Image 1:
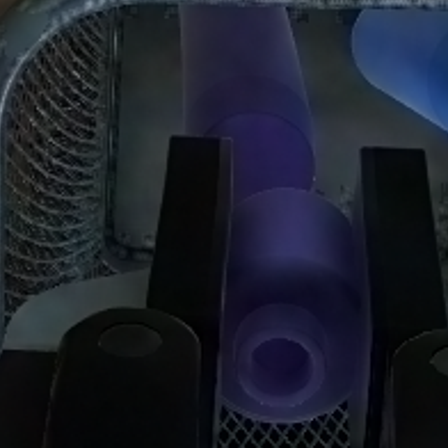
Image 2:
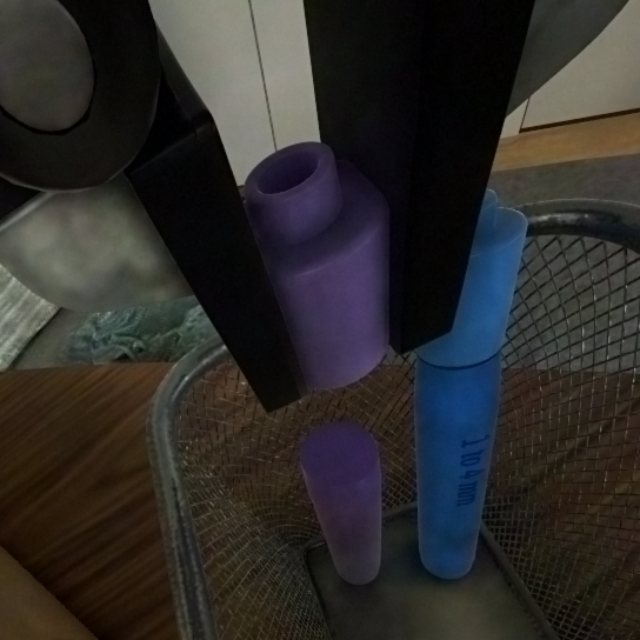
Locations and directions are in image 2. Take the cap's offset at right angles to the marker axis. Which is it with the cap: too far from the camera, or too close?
Too far from the camera, 2 mm.
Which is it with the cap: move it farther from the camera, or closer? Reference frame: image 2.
Move it closer to the camera, 2 mm.
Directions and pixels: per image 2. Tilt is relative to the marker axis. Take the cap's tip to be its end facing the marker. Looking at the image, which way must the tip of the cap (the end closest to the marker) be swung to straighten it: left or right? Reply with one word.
left
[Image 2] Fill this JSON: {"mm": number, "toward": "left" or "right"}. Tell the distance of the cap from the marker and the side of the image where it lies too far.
{"mm": 1, "toward": "right"}
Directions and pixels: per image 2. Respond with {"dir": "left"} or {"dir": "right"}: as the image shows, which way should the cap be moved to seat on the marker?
{"dir": "left"}
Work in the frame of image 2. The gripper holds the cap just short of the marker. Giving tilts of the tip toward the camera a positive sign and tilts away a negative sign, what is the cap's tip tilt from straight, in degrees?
-3°
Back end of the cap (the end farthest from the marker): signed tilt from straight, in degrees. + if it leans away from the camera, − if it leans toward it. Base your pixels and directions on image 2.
-3°
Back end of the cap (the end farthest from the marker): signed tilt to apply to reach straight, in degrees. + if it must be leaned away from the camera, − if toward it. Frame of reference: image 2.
3°
